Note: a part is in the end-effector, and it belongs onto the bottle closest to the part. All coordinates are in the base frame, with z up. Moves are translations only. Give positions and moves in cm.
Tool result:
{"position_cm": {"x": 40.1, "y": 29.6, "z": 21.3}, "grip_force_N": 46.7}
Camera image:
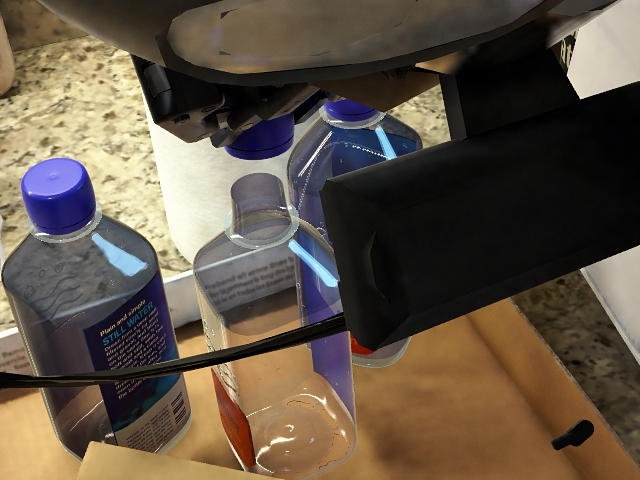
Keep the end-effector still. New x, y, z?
{"x": 40.1, "y": 29.6, "z": 21.3}
